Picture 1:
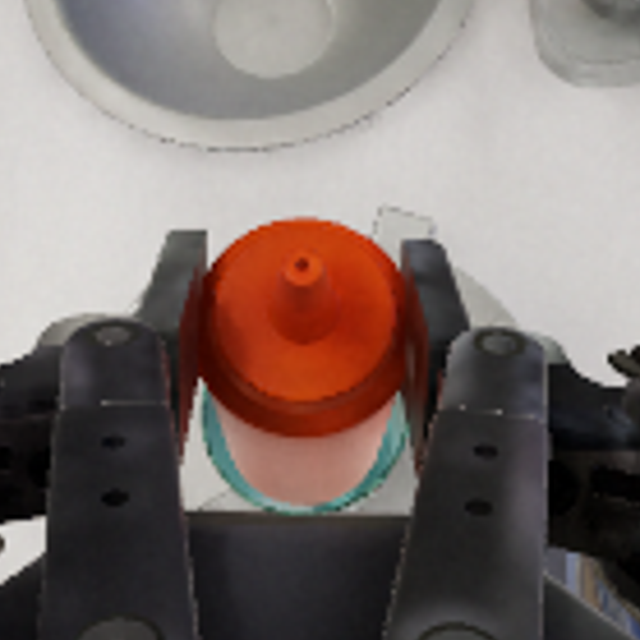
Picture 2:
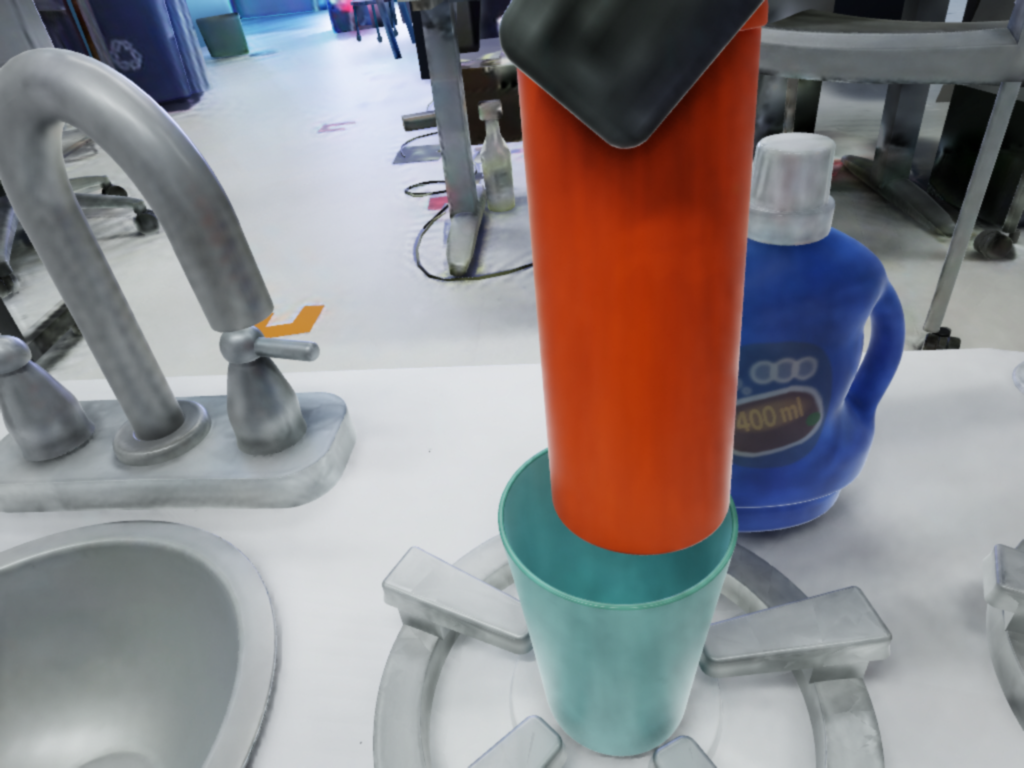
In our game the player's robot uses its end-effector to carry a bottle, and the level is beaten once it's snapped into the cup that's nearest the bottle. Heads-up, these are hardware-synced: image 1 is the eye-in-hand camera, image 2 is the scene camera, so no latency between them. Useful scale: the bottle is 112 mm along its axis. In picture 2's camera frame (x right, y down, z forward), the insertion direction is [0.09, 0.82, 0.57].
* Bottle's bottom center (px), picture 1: (304, 426)
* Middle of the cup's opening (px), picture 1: (304, 407)
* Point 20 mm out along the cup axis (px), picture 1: (295, 391)
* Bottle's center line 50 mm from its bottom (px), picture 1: (303, 375)
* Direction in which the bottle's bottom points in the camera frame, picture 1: [-0.01, 0.37, 0.93]
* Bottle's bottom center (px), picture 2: (638, 496)
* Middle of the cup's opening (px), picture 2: (614, 508)
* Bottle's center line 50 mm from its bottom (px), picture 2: (635, 259)
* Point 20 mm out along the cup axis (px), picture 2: (614, 433)
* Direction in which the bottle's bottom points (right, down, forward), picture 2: [0.10, 0.87, 0.49]
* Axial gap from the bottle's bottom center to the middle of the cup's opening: 3 mm
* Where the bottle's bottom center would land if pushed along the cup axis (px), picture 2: (638, 508)
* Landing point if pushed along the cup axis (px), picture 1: (305, 428)
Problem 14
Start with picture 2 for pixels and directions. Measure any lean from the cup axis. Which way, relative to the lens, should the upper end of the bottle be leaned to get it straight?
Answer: Toward the lens
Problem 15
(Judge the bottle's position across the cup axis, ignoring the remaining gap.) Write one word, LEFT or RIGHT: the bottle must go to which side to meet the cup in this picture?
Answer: LEFT
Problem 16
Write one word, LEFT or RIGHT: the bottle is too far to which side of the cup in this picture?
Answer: RIGHT
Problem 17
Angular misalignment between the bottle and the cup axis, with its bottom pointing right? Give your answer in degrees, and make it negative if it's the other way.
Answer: 1.5
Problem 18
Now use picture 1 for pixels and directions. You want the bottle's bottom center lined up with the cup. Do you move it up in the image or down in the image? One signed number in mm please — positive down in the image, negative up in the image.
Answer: -5
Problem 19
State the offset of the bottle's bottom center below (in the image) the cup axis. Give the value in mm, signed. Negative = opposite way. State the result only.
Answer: 5
